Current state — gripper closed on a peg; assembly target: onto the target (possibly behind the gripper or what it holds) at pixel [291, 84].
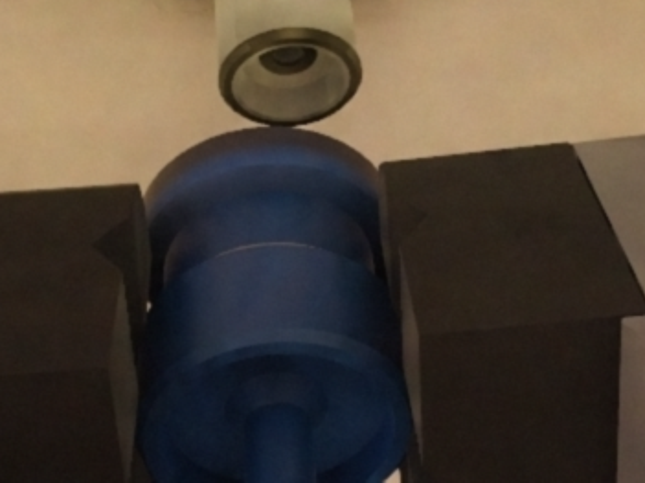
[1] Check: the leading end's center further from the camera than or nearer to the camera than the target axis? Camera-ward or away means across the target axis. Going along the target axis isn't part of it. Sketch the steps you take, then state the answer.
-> Leading end at [266, 222], target at [291, 84]
Gap along the axis ≈ 6.7 mm
Pushed straight on, it lands at [259, 129]
Its miss has a component of 42.0 px further from the camera
Scale that way ≈ 10.95 px/mm
Offset = 42.0 / 10.95 = 3.8 mm
Answer: Further

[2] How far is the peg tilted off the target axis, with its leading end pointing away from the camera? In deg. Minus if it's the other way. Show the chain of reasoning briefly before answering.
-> If it were straight, the peg would be seen about 55° from end-on
It's seen about 42° from end-on
Its tail end leans 55 - 42 = 13° nearer to the camera, so its leading end points further from the camera
Answer: 13

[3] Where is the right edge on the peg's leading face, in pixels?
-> [394, 209]

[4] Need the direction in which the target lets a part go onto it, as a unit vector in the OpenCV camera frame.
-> [-0.12, -0.69, 0.72]

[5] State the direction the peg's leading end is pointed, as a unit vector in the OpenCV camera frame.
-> [-0.10, -0.51, 0.85]

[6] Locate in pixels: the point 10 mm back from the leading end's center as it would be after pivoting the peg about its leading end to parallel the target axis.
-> [279, 384]

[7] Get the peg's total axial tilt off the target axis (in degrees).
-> 13°
